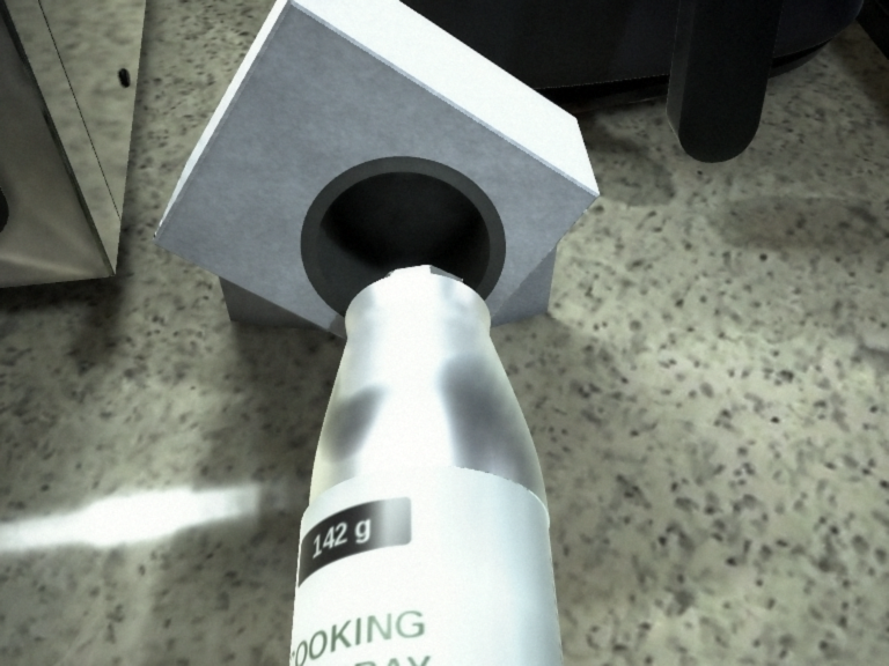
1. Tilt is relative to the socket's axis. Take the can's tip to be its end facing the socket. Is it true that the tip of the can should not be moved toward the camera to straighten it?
Yes
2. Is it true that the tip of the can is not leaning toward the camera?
No
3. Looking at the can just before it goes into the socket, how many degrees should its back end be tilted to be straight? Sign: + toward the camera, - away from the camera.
+13°
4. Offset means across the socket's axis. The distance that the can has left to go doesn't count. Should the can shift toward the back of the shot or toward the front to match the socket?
Toward the front
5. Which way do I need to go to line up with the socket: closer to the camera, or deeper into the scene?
Closer to the camera.
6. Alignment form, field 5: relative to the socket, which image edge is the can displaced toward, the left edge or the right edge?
Right edge
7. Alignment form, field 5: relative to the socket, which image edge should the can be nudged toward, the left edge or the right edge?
Left edge
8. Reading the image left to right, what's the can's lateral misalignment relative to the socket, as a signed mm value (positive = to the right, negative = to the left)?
+4.7 mm
